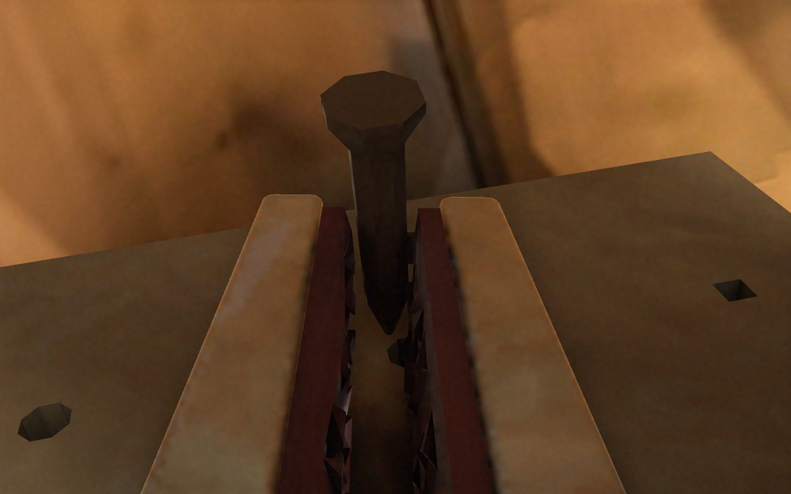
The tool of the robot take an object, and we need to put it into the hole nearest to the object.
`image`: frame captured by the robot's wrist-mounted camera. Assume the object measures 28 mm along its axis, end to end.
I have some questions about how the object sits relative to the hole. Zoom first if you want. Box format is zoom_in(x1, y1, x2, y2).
zoom_in(120, 24, 590, 494)
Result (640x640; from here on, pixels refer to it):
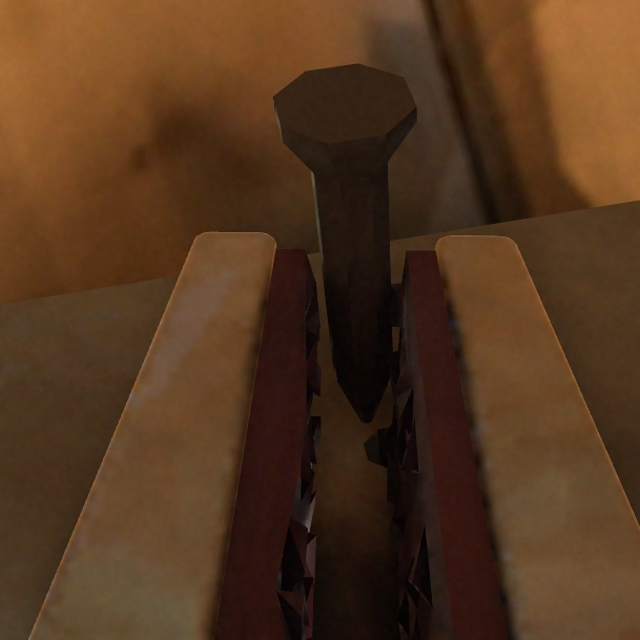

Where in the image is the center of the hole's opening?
(396, 446)

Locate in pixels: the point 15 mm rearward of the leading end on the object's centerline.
(355, 268)

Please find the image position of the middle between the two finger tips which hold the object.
(354, 354)

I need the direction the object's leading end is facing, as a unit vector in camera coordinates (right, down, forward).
[0.04, 0.73, 0.68]

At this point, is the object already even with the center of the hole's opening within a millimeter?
no

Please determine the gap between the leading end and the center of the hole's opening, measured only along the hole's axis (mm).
3.6

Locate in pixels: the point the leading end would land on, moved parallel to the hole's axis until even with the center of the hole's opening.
(369, 454)

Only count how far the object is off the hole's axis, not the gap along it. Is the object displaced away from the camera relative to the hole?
No

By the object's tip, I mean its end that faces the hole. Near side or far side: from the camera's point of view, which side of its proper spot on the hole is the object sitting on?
Near side

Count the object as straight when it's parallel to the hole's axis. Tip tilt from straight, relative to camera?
10° away from the camera.

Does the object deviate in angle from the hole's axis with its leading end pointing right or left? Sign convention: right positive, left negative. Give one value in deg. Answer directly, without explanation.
-1

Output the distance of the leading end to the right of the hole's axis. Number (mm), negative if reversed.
-2.1
